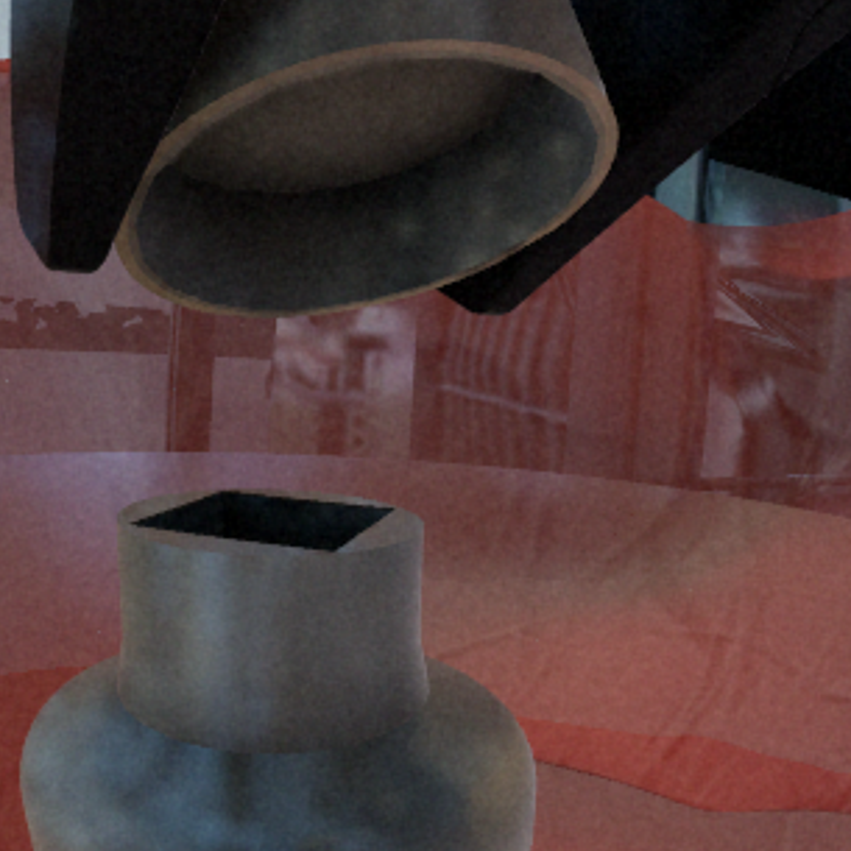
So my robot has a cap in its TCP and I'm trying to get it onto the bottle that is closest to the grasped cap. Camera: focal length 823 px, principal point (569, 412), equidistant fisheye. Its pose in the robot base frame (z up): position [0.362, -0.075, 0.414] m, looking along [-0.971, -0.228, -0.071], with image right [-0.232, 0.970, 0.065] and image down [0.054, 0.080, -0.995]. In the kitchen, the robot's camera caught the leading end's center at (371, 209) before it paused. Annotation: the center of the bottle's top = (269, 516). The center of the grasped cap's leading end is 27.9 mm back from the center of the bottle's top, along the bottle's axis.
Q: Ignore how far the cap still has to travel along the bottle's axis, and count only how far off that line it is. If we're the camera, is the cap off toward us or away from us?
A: toward us
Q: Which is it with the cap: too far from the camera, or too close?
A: Too close to the camera, 18.5 mm.
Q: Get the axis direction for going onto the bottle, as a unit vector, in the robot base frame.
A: [0.00, 0.00, -1.00]
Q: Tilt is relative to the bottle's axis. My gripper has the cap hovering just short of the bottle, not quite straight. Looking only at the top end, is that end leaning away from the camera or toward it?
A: Away from the camera.
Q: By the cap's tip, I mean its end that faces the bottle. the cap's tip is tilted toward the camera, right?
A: yes
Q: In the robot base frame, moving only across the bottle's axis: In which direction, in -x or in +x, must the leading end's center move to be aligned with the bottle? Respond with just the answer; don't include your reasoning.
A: -x
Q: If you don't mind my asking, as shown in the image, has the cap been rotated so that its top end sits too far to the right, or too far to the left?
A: Its top end sits 14.5° too far to the left.
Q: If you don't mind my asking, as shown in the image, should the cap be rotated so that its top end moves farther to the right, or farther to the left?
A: Its top end should move 14.5° farther to the right.
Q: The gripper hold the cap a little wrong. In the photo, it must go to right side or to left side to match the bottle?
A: Left side
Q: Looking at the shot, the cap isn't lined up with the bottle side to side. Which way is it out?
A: Right
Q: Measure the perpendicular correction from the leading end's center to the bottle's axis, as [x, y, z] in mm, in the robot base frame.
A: [-11.9, -16.0, 0.0]
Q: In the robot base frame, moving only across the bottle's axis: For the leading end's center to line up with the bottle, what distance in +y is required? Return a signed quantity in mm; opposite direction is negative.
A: -16.0
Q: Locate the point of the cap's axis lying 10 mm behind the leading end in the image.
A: (349, 107)
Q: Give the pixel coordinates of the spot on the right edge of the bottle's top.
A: (423, 519)
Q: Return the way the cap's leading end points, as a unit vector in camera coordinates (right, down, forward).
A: [0.29, 0.94, -0.19]
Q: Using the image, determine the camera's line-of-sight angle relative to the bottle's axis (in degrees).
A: 77.8 degrees
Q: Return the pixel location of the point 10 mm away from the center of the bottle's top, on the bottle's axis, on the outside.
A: (271, 416)
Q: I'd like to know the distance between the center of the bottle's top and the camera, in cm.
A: 8.4 cm
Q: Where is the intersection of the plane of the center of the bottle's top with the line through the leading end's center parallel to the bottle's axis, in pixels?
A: (354, 567)
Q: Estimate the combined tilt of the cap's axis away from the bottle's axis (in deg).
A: 25.3 degrees
